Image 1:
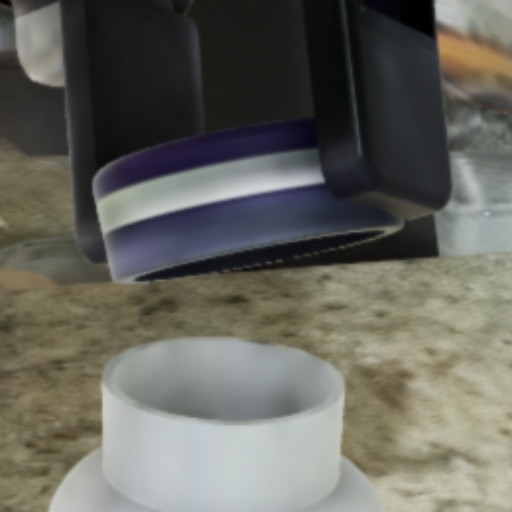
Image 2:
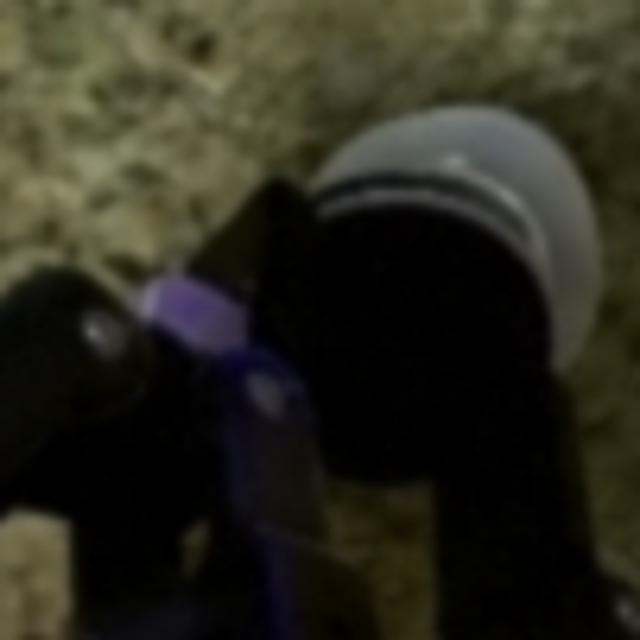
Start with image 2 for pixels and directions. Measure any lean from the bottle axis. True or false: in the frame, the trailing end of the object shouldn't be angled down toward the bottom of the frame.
True
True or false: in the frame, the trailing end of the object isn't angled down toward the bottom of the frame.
False
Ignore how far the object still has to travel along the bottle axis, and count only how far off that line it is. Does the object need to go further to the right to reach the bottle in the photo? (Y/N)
Y
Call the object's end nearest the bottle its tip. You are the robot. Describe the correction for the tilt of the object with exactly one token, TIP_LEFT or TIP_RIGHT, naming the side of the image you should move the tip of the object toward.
TIP_RIGHT
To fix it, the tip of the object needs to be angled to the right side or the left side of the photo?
It needs to be angled to the right side.
